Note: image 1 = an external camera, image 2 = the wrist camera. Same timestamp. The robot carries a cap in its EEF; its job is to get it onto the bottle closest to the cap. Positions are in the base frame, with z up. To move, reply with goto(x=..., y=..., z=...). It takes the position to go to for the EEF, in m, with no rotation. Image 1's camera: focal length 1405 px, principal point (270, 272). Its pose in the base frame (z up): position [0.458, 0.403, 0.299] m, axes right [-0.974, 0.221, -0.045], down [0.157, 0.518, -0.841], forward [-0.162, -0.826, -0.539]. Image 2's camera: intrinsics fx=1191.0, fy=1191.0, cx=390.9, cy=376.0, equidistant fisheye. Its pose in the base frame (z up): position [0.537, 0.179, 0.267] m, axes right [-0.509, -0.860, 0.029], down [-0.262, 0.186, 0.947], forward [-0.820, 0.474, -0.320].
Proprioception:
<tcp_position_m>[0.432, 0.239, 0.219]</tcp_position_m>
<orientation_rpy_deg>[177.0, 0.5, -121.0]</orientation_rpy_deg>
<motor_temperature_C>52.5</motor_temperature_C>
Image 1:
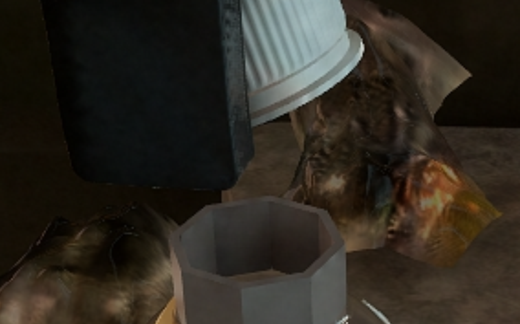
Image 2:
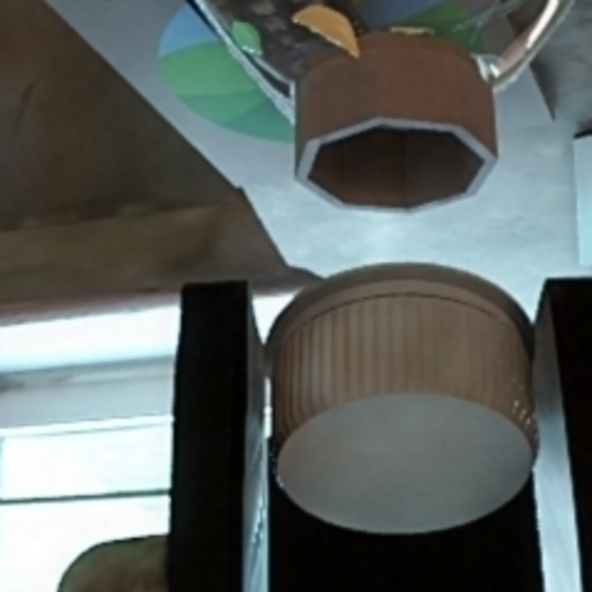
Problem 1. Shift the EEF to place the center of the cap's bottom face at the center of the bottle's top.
goto(x=0.432, y=0.239, z=0.196)
